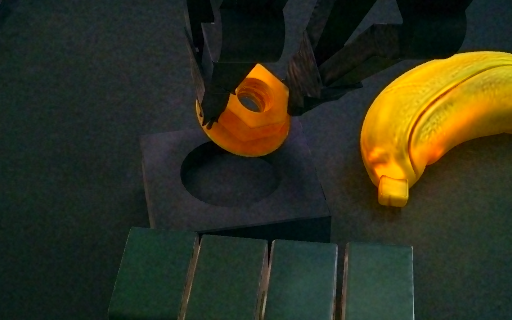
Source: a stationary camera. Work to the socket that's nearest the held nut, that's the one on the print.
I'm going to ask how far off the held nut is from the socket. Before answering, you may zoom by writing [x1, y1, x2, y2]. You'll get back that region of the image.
[130, 60, 350, 280]
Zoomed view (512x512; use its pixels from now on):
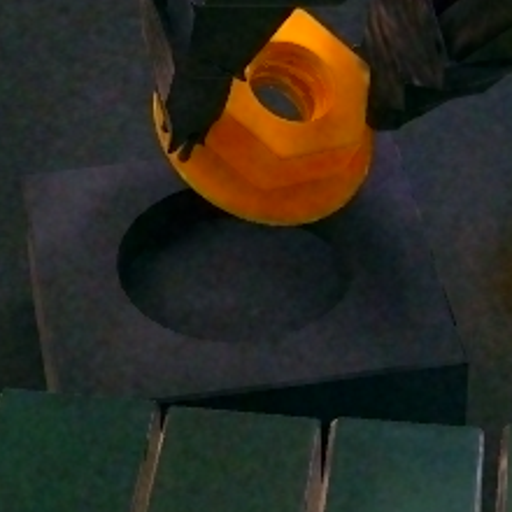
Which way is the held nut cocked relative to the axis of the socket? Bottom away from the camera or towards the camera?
away
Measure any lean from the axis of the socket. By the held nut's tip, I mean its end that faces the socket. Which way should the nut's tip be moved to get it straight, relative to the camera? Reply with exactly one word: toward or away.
toward
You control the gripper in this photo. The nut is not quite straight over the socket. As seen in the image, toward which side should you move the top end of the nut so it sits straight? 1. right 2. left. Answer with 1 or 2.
2
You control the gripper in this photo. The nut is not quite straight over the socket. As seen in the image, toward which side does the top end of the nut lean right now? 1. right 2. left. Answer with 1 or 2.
1
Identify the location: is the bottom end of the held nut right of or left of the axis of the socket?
right
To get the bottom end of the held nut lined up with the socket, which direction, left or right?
left
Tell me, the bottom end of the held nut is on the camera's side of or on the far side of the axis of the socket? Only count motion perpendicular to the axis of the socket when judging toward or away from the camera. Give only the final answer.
far side
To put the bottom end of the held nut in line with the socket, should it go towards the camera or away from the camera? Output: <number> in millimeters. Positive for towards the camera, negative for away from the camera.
13.3
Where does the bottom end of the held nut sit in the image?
(263, 124)
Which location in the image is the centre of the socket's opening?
(236, 258)
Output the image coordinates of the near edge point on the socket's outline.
(238, 342)
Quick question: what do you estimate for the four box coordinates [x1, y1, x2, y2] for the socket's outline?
[117, 180, 356, 342]
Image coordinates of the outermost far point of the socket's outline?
(235, 180)
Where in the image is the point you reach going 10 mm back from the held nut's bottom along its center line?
(285, 90)
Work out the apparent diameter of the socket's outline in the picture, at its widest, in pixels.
240 px
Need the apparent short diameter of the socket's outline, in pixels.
161 px
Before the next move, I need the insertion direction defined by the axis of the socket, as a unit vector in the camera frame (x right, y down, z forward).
[0.01, 0.74, 0.67]
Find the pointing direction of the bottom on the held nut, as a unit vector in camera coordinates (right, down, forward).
[-0.34, 0.46, 0.82]
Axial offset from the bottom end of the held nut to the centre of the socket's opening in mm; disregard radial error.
15.0 mm
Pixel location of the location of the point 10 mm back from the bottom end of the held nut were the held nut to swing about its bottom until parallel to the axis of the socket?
(262, 71)
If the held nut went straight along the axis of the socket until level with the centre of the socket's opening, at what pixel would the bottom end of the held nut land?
(264, 199)
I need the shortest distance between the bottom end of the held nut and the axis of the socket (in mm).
14.0 mm
